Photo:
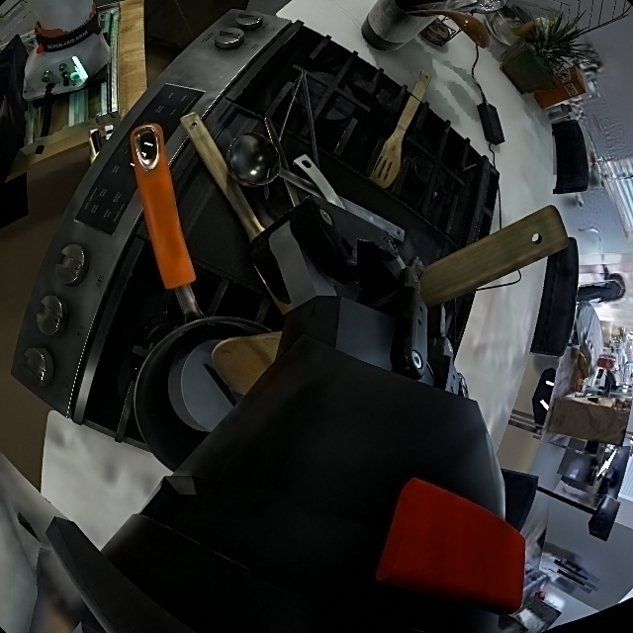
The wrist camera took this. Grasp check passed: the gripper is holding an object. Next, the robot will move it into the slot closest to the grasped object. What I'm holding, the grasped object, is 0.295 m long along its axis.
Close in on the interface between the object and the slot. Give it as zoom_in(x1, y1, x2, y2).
zoom_in(180, 320, 290, 430)
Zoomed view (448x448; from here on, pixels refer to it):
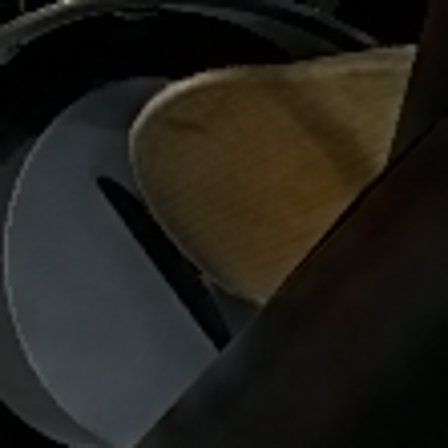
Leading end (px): (175, 233)
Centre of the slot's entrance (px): (174, 266)
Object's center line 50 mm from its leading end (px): (302, 180)
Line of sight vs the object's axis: 36°
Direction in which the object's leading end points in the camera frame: [-0.75, 0.36, 0.55]
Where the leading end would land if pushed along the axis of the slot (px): (163, 235)
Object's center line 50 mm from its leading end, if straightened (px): (311, 213)
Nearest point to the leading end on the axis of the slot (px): (187, 265)
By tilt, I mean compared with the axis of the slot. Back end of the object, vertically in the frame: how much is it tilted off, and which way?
8°, up
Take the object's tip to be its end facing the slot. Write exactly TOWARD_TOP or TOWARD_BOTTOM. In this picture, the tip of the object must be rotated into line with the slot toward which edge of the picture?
TOWARD_TOP
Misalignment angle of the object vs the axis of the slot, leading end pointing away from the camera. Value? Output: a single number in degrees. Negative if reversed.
1
